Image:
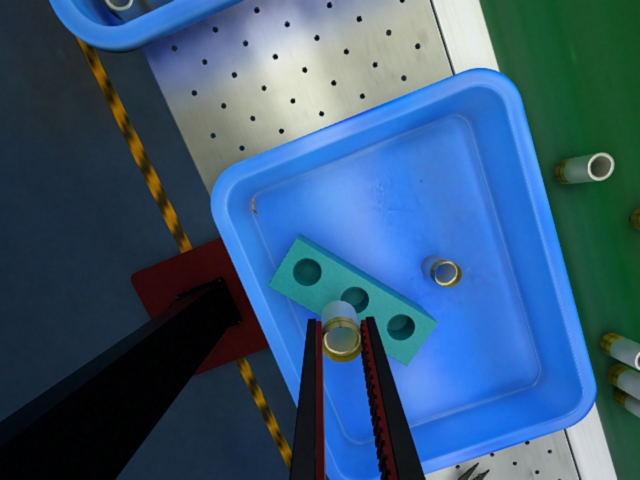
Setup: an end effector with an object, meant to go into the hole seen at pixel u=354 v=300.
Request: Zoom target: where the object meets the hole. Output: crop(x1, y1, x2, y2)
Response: crop(270, 240, 400, 370)
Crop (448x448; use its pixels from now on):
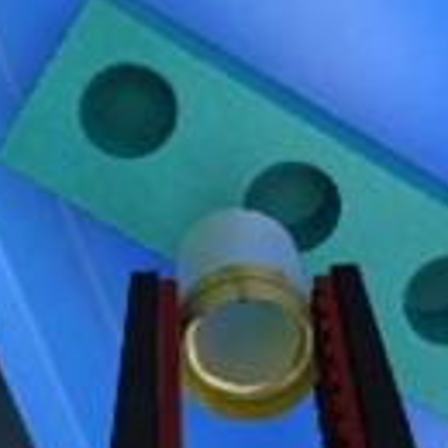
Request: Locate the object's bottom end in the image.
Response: (237, 261)
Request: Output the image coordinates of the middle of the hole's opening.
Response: (292, 207)
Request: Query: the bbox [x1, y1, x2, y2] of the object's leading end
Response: [177, 207, 297, 314]
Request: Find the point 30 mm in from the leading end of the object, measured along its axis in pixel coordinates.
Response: (249, 361)
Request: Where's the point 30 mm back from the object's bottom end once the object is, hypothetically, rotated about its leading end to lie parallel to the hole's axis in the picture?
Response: (250, 342)
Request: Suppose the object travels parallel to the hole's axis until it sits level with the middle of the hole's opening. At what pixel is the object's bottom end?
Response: (224, 185)
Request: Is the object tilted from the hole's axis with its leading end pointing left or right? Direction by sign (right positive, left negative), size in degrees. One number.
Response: 2
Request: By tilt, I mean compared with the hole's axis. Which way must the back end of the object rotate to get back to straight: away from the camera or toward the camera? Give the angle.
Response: Toward the camera, 6°
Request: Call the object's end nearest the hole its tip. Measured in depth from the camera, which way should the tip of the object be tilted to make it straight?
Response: Away from the camera
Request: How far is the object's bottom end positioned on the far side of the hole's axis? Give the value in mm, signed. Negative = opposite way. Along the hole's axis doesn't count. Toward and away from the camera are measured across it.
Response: -10
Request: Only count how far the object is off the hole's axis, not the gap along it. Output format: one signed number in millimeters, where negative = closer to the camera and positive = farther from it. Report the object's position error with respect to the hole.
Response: -10
